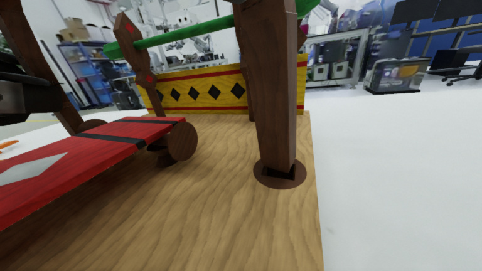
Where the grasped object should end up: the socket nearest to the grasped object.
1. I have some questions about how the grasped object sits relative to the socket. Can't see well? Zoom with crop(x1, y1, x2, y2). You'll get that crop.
crop(220, 70, 370, 220)
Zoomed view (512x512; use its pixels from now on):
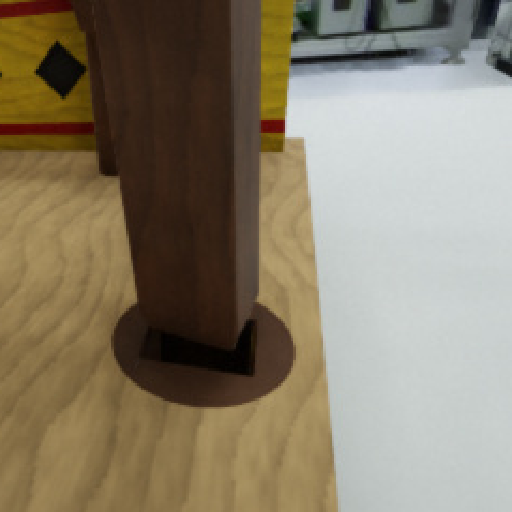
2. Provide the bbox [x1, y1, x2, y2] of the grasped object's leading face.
[147, 293, 253, 355]
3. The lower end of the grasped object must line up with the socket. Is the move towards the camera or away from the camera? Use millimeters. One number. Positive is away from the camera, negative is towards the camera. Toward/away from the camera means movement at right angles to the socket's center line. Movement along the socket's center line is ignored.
0.0
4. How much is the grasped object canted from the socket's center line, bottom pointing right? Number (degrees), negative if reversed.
3
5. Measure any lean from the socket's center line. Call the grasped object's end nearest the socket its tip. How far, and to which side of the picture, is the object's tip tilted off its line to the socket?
3° to the right
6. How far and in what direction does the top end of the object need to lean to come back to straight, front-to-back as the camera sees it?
5° away from the camera
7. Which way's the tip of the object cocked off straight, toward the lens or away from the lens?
Away
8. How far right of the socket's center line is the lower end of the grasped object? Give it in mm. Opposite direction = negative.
0.1
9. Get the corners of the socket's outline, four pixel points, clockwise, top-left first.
(158, 309), (254, 321), (249, 373), (141, 355)
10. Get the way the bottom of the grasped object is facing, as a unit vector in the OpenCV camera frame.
[0.19, 0.84, 0.51]
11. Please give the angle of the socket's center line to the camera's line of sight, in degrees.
49°
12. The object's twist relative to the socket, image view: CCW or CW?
CW
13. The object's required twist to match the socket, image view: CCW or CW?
CCW
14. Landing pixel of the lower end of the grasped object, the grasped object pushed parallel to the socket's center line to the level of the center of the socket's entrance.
(200, 338)
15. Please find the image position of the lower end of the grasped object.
(200, 321)
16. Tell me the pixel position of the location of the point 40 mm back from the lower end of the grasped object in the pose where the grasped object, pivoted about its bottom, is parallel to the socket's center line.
(198, 57)
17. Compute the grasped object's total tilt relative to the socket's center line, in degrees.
5°
